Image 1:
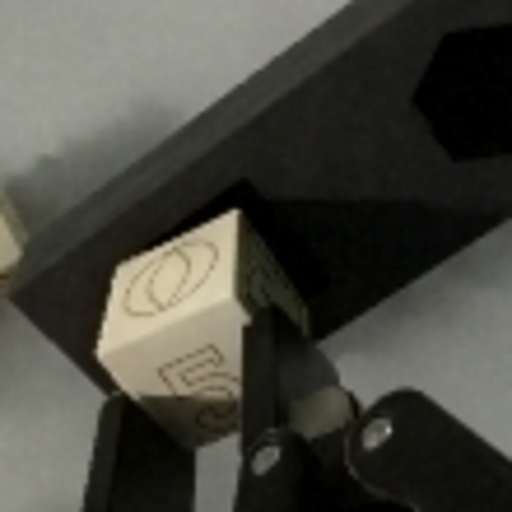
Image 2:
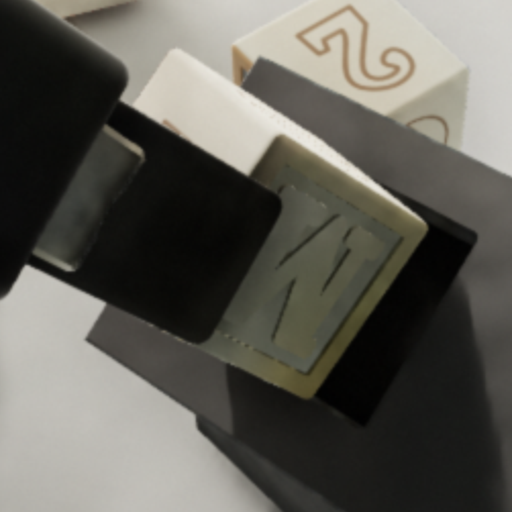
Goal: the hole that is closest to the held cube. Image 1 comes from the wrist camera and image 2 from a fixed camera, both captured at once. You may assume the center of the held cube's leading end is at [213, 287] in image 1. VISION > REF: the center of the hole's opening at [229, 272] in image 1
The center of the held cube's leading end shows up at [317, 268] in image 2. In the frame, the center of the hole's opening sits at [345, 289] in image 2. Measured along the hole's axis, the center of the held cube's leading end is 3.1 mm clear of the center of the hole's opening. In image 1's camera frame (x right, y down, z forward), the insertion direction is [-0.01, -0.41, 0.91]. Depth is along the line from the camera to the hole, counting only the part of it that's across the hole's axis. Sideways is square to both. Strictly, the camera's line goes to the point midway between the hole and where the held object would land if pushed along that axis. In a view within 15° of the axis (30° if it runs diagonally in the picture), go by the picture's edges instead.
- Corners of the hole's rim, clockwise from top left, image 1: [123, 262], [244, 175], [334, 282], [215, 360]
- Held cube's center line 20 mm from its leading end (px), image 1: [207, 346]
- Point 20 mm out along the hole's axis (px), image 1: [230, 321]
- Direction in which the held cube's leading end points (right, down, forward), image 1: [0.04, -0.49, 0.87]
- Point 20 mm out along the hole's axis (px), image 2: [257, 233]
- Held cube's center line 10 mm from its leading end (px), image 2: [267, 240]
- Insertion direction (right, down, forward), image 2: [0.44, 0.31, 0.84]
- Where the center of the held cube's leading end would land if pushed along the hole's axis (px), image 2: [329, 276]
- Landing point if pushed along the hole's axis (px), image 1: [213, 280]
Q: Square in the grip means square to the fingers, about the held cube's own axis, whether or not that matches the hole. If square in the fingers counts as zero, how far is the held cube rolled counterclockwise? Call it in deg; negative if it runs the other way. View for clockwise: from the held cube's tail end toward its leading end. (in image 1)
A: -7
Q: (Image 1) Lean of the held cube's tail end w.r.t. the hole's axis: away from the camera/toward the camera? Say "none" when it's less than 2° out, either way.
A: Away
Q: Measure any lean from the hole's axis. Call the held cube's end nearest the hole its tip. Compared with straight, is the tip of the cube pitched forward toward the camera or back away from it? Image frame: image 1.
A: The tip is pitched forward toward the camera.
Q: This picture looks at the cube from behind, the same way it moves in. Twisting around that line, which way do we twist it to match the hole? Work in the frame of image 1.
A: Counterclockwise.
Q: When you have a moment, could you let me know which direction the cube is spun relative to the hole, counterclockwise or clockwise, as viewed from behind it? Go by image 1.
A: Clockwise
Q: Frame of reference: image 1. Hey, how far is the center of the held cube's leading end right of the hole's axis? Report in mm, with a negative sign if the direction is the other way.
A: -3.5
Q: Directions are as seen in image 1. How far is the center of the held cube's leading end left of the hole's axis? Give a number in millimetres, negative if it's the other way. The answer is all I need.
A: +3.5
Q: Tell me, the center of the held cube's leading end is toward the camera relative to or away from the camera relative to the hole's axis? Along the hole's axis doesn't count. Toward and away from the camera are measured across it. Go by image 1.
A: Away
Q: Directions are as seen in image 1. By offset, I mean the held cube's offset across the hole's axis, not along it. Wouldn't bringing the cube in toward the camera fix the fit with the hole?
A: Yes
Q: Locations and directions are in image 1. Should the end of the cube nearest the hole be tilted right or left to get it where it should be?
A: left
